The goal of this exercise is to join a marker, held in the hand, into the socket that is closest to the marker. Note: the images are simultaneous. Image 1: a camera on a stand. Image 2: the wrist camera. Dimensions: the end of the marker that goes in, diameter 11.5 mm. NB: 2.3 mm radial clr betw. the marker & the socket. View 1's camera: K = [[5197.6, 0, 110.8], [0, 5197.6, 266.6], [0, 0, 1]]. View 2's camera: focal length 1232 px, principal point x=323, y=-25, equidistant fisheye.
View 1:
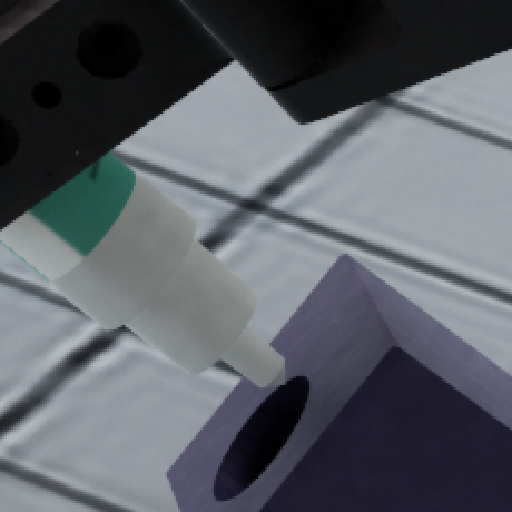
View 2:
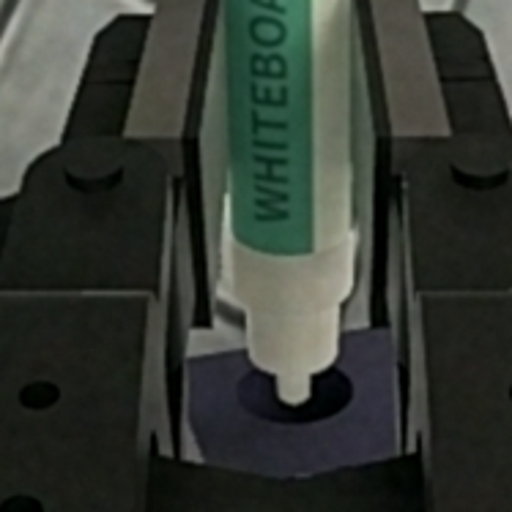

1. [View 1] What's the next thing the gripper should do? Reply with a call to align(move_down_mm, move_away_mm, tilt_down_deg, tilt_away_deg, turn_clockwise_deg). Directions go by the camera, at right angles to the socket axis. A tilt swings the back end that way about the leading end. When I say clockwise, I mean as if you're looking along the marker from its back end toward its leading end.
align(6.1, 3.1, 3, 1, 0)
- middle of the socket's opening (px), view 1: x=261, y=438
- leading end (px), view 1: x=285, y=384
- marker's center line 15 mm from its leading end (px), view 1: x=179, y=297
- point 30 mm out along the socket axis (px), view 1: x=37, y=276
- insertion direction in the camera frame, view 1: [0.78, 0.57, 0.25]
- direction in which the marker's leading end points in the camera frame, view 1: [0.75, 0.60, 0.27]
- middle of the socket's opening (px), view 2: x=294, y=390
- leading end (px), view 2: x=294, y=405
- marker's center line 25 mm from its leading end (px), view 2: x=290, y=242
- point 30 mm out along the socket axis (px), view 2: x=291, y=193
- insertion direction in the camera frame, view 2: [0.00, 0.97, 0.26]
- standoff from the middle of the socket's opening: 2.3 mm
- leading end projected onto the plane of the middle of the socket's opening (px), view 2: x=294, y=419
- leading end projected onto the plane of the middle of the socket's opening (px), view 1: x=302, y=396
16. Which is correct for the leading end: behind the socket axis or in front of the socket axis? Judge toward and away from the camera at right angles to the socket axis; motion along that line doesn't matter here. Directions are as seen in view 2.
in front
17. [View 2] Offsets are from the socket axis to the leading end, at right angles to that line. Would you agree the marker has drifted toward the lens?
Yes
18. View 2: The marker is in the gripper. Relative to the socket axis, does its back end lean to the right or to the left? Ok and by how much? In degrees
0.1° left
